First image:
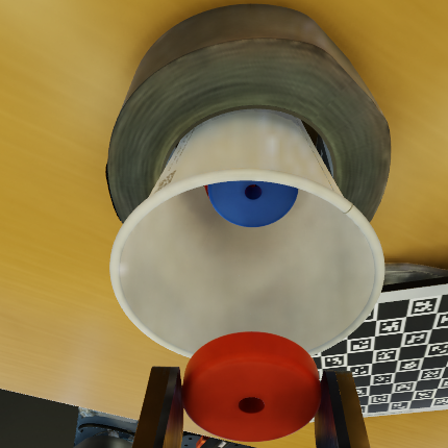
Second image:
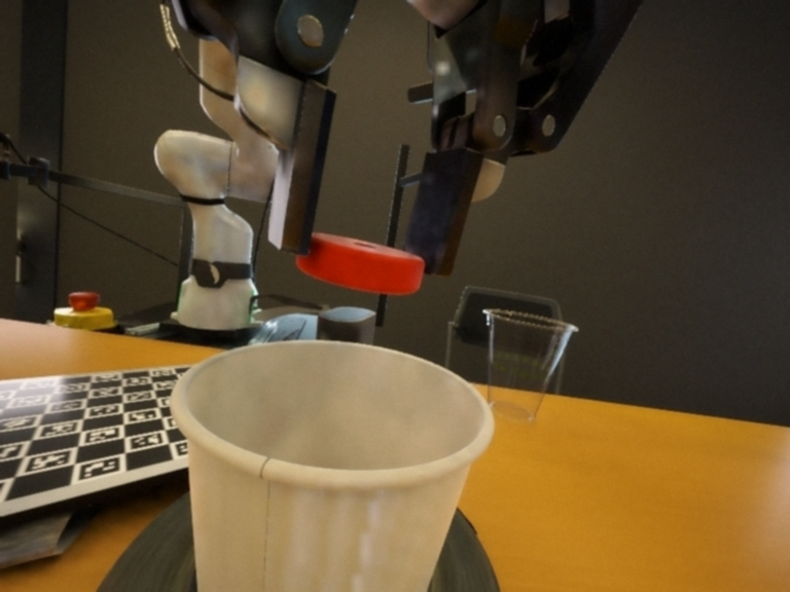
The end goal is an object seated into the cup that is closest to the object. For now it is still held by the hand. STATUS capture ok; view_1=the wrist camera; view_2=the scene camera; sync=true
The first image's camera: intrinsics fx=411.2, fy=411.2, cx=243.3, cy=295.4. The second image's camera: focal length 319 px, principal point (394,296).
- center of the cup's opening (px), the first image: (248,291)
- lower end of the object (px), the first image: (251,376)
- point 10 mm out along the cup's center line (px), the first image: (248,314)
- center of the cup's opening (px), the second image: (346,381)
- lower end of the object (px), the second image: (358,277)
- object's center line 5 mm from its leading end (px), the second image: (361,261)
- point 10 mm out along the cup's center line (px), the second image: (350,350)
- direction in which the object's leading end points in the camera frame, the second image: [-0.22, 0.95, 0.21]
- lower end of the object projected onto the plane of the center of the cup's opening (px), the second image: (344,380)
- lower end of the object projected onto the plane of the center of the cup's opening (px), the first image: (249,293)

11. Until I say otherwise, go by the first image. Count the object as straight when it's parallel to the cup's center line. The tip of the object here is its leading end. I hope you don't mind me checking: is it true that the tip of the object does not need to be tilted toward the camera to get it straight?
No

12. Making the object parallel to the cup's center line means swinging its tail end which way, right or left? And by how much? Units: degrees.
right, 1°
